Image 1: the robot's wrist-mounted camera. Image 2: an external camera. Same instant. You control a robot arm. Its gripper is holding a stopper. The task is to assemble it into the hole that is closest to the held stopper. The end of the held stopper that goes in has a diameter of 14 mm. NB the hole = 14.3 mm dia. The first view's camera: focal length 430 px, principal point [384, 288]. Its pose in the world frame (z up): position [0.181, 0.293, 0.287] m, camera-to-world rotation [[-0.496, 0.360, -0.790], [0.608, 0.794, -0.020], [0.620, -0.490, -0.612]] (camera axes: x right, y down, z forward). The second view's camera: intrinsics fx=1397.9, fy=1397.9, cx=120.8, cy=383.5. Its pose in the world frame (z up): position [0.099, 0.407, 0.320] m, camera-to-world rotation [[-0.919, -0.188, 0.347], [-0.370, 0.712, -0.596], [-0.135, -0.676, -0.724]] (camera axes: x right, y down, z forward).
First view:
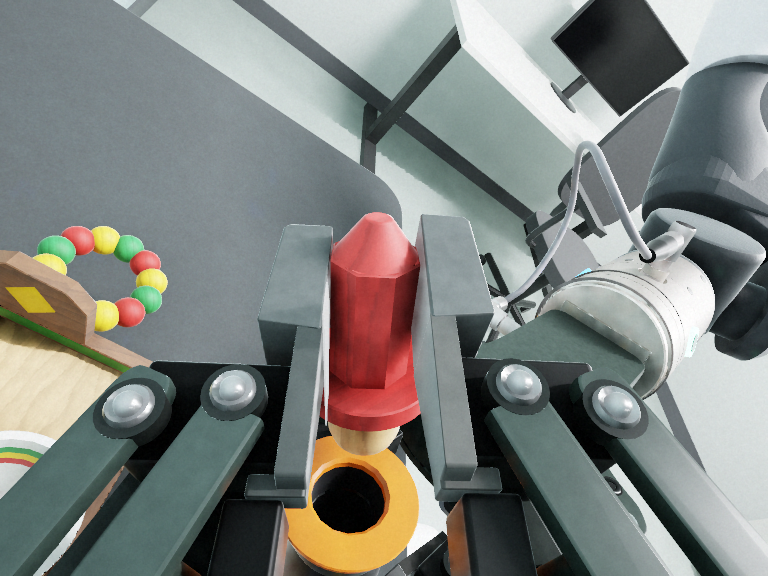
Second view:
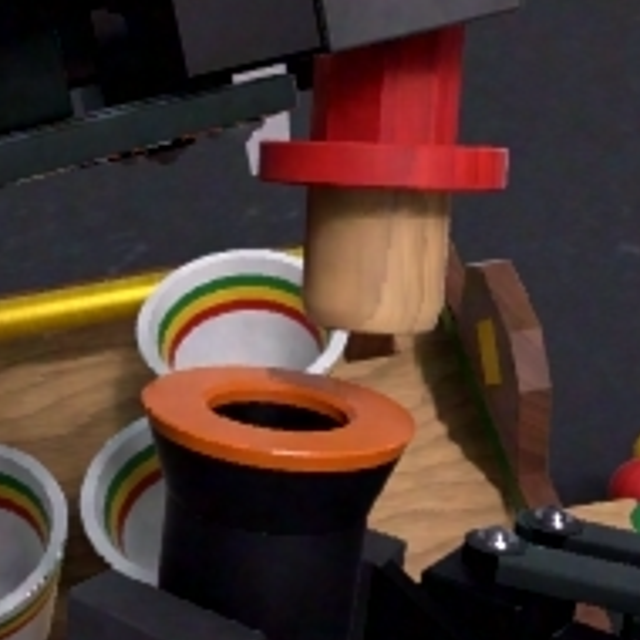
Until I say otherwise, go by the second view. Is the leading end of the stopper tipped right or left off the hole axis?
right
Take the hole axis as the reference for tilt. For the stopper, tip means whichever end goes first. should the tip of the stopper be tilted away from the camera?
yes
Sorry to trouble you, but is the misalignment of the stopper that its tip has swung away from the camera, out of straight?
No
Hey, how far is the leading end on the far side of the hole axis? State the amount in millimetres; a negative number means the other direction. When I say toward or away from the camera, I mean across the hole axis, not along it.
1.7
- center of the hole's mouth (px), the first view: [349, 493]
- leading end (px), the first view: [363, 429]
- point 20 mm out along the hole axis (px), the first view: [368, 423]
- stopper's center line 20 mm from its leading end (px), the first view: [368, 352]
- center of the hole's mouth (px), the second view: [278, 405]
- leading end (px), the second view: [369, 326]
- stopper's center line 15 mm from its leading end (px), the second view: [379, 174]
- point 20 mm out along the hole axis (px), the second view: [301, 210]
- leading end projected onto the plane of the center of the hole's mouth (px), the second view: [357, 410]
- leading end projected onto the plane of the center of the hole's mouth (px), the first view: [355, 457]
